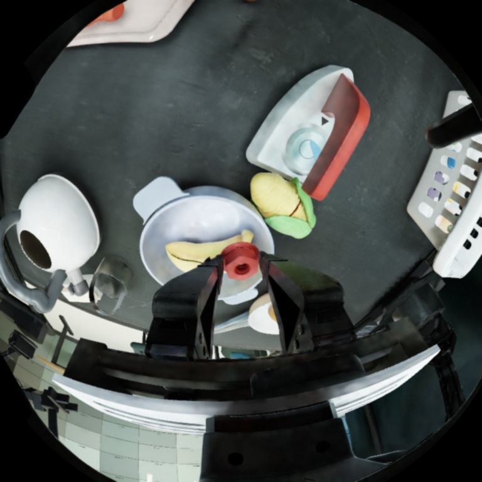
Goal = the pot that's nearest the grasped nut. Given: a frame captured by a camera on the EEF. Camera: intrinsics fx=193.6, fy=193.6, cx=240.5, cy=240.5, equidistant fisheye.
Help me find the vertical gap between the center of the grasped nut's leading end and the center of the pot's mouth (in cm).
0.67 cm
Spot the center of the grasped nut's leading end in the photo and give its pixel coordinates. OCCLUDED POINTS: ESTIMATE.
(239, 258)
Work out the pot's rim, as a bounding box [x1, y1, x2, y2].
[142, 199, 271, 298]
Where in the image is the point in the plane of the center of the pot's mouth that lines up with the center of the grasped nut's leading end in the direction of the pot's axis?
(238, 252)
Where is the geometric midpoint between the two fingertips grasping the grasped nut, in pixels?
(241, 257)
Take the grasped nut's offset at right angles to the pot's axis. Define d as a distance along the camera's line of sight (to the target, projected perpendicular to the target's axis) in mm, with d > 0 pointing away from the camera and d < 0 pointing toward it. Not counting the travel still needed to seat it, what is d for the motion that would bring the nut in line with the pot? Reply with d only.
7.8
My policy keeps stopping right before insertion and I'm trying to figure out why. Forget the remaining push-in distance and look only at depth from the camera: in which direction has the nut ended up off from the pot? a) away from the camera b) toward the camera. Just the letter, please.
b
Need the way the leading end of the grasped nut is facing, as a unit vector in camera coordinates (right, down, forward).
[-0.18, -0.59, 0.79]
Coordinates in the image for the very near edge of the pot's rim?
(201, 199)
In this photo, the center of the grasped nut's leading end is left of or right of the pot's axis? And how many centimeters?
right, 2.78 cm
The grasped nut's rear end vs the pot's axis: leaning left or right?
right
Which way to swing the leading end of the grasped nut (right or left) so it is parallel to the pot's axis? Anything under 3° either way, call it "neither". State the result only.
right
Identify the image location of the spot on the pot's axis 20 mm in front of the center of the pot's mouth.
(205, 277)
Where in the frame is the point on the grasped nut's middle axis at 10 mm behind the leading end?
(241, 266)
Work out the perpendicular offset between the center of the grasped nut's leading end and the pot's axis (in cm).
2.89 cm
